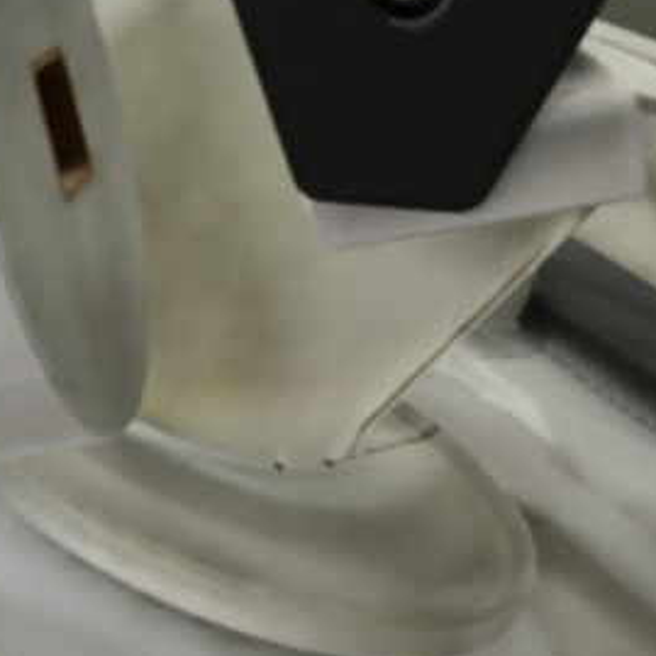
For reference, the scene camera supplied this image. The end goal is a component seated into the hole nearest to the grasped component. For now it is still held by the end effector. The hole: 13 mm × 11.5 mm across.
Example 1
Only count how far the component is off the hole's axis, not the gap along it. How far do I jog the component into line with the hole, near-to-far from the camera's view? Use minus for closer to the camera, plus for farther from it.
+6 mm

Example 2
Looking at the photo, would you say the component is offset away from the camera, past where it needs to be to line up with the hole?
No

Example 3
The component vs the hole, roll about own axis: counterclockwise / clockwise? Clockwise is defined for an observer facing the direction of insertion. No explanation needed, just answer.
counterclockwise

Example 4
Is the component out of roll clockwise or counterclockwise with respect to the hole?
counterclockwise

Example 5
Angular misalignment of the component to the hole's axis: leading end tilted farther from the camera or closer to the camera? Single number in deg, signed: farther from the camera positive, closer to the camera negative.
-0.4

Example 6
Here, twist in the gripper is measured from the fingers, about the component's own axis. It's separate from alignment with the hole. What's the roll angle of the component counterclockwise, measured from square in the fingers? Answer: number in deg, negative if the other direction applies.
+11.1

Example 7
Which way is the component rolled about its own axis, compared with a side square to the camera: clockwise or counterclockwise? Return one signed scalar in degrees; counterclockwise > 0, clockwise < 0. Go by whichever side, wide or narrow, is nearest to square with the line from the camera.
+24.2
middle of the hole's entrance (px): x=63, y=121
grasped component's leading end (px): x=295, y=181
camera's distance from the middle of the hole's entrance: 12.6 cm
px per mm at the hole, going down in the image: 10.6
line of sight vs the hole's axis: 76.5°
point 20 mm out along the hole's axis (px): x=273, y=72
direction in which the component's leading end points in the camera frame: [-0.95, 0.21, 0.22]
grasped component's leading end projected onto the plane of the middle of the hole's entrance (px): x=71, y=229
